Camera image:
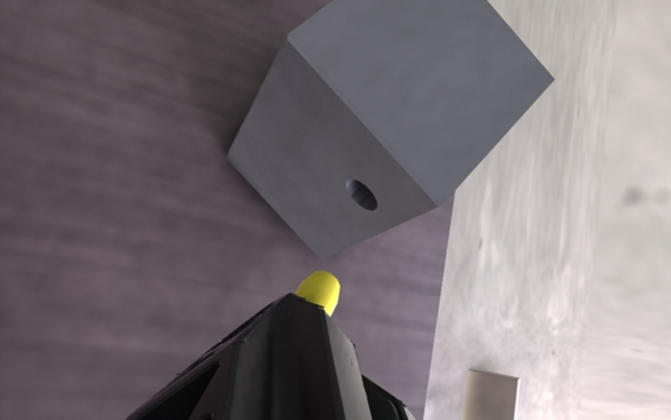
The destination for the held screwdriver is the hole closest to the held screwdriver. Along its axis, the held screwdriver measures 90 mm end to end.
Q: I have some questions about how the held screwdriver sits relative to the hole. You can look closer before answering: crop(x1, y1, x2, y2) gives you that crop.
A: crop(270, 130, 470, 330)
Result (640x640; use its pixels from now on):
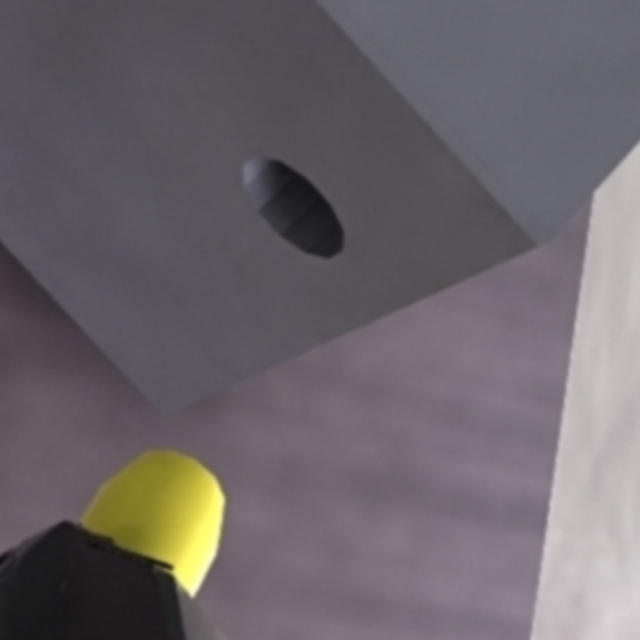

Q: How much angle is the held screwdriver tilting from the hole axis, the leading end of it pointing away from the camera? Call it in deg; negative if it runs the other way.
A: 26

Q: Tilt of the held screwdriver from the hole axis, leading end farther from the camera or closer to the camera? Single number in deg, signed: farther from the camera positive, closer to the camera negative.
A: 26

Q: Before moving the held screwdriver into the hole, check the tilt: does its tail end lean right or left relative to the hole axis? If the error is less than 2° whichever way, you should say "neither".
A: Right
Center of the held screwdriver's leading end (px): (175,490)
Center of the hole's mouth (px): (292,208)
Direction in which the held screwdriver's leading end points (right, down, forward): [0.36, -0.54, 0.76]
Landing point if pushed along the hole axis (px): (374,281)
